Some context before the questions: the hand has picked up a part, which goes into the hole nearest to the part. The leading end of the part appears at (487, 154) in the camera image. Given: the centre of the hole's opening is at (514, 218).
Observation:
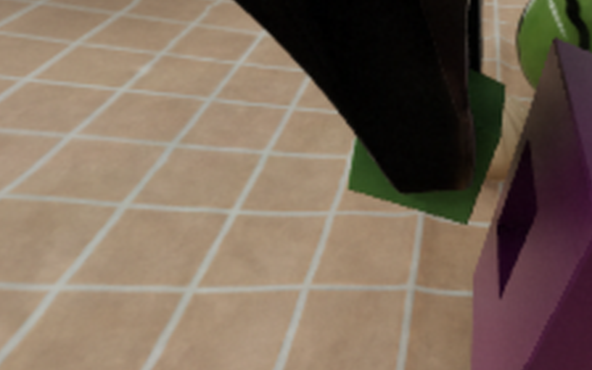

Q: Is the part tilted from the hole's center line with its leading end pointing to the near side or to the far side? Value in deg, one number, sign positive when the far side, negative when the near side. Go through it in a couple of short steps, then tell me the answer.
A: If it were straight, the part would be seen about 83° from end-on
It's seen about 84° from end-on
Its tail end leans 84 - 83 = 1° to the far side, so its leading end points to the near side
So: -1
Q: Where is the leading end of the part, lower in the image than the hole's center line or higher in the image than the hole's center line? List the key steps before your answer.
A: Leading end at (487, 154), hole at (514, 218)
Gap along the axis ≈ 8.4 mm
Pushed straight in, it lands at (513, 162)
Its miss has a component of 54.3 px toward the top of the picture
Scale that way ≈ 3.3 px/mm
Offset = 54.3 / 3.3 = 16.5 mm
So: higher
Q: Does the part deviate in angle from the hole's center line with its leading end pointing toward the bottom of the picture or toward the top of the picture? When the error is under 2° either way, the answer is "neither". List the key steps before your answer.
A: Leading end at (487, 154)
10 mm back along its center line: (454, 142)
If it were straight, that would be at (454, 144)
The difference has a component of 2.8 px toward the top of the picture
At about 3.34 px/mm, that's 2.8 / 3.34 = 0.8 mm
Its tail end leans asin(0.8 / 10) = 5° that way, so its leading end points toward the bottom of the picture
So: down
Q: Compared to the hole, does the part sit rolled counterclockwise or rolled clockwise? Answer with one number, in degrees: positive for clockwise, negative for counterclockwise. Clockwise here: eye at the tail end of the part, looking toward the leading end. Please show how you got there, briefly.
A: Across its leading end, its midline runs from (471, 195) to (504, 107)
Matched to the hole, that would run from (471, 195) to (504, 107)
So it's rolled about 0°
So: 0
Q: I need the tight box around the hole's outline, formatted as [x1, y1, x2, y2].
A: [496, 132, 537, 305]
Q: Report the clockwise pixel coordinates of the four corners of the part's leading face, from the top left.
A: (506, 82), (502, 136), (467, 228), (476, 167)
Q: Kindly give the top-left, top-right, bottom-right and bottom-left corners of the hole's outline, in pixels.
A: (528, 132), (537, 210), (499, 305), (496, 224)
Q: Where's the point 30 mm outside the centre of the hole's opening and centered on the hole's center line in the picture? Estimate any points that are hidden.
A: (402, 192)
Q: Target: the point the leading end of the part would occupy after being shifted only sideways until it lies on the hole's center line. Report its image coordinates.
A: (484, 211)
